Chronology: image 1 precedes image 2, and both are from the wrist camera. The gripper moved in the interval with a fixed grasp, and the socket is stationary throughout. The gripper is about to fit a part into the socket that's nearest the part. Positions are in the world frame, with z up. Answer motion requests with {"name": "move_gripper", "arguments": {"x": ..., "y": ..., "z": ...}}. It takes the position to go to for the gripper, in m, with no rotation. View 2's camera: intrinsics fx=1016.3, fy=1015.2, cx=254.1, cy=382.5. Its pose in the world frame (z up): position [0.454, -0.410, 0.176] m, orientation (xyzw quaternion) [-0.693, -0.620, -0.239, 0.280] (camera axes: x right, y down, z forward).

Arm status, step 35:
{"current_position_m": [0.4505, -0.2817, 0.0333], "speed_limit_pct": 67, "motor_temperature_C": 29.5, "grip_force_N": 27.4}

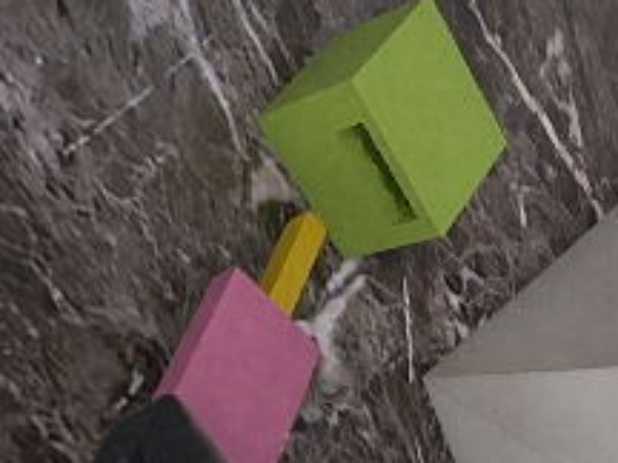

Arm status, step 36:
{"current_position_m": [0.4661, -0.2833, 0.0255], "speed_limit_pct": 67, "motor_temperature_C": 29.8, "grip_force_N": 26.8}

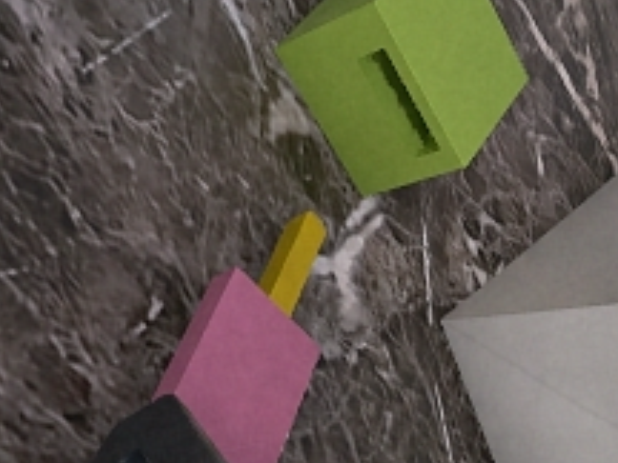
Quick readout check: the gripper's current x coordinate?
0.4661 m
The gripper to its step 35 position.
{"name": "move_gripper", "arguments": {"x": 0.4505, "y": -0.2817, "z": 0.0333}}
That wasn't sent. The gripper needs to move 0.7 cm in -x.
{"name": "move_gripper", "arguments": {"x": 0.4591, "y": -0.2833, "z": 0.0255}}
